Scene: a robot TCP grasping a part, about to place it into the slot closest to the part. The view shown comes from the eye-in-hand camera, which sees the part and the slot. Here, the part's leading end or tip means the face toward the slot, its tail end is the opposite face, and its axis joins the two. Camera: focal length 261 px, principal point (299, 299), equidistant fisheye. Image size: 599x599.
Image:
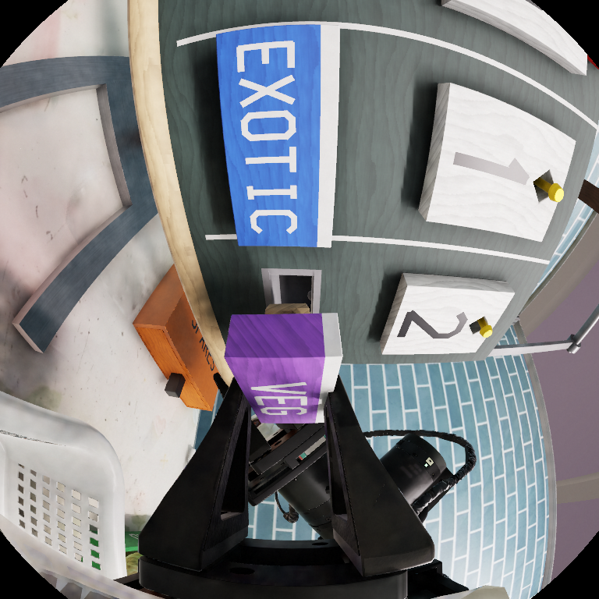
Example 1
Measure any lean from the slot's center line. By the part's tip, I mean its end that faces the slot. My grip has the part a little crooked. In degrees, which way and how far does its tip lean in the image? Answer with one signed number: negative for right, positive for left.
5°
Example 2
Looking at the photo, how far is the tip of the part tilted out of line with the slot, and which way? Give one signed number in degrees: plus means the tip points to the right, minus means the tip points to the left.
-5°
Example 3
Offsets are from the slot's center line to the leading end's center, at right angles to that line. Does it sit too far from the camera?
No.
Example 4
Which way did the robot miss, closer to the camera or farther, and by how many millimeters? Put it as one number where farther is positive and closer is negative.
-2 mm
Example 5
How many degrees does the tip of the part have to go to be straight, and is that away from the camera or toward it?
5°, away from the camera
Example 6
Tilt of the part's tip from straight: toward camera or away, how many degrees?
Toward, 5°
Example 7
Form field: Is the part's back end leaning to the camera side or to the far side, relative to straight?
The back end leans 5° to the far side.
